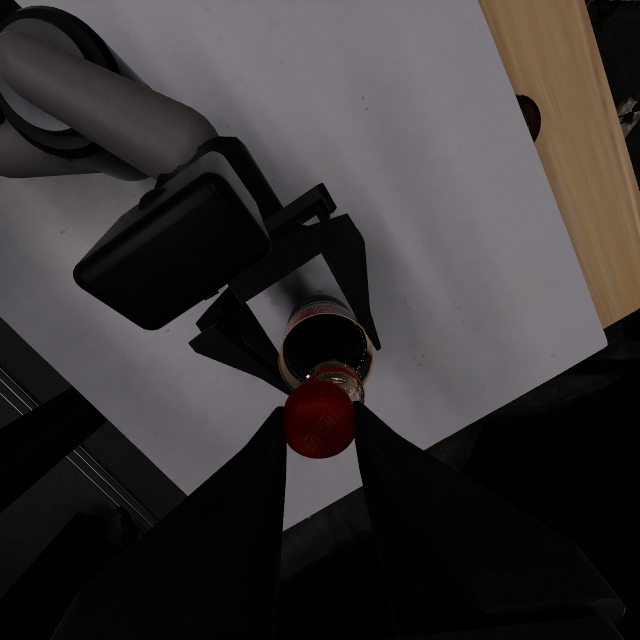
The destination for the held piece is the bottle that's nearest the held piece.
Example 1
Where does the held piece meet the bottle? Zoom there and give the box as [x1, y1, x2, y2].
[250, 330, 390, 470]
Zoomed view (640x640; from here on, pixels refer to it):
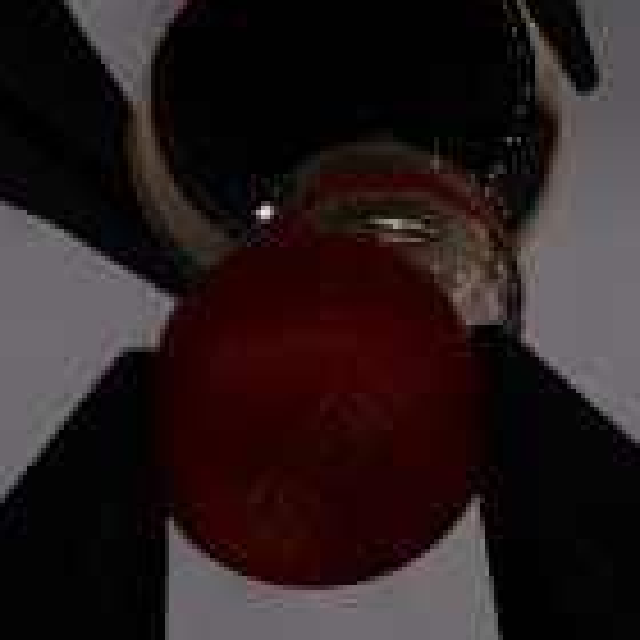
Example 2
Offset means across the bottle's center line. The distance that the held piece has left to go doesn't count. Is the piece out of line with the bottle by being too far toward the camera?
Yes
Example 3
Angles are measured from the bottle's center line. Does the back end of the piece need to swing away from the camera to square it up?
No
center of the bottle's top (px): (393, 378)
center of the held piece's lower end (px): (314, 369)
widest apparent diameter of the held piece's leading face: 316 px
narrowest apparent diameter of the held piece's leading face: 270 px
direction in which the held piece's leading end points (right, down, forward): [-0.06, -0.29, 0.96]
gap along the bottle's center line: 1.2 mm
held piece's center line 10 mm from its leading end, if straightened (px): (319, 436)
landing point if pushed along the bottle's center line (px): (313, 362)
